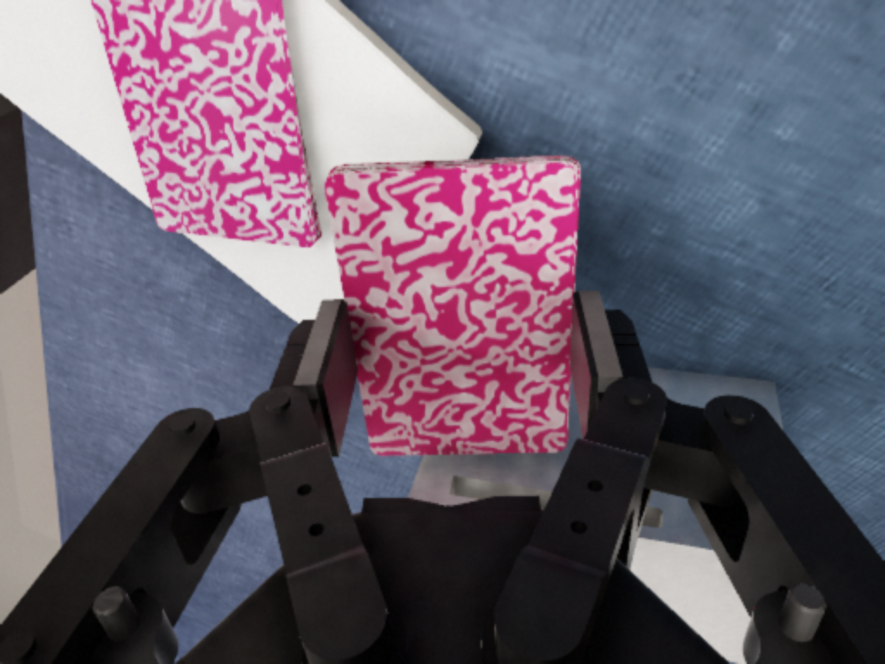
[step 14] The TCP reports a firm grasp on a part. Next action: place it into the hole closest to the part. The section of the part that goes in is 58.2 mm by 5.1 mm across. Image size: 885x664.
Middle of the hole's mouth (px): (552, 501)
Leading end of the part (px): (468, 450)
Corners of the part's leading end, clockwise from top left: (376, 446), (562, 443), (564, 455), (374, 457)
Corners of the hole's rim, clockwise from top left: (453, 475), (663, 508), (662, 529), (447, 494)
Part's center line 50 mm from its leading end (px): (459, 306)
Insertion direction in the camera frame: [0.06, 0.80, 0.60]
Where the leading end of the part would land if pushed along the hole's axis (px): (469, 466)

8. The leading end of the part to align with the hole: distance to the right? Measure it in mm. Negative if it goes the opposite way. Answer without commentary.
24.3

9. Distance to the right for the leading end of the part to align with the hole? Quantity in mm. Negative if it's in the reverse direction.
24.3

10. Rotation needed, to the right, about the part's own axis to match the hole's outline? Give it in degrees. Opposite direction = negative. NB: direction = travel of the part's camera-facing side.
-12

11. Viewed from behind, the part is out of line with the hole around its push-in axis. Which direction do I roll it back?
Clockwise

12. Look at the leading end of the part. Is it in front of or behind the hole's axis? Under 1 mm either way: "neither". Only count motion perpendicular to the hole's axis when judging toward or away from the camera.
Behind

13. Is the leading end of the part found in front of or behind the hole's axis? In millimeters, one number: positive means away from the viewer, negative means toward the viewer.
12.6

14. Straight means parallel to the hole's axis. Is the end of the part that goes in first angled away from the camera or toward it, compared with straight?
toward

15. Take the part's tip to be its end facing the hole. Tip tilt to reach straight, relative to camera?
4° away from the camera.
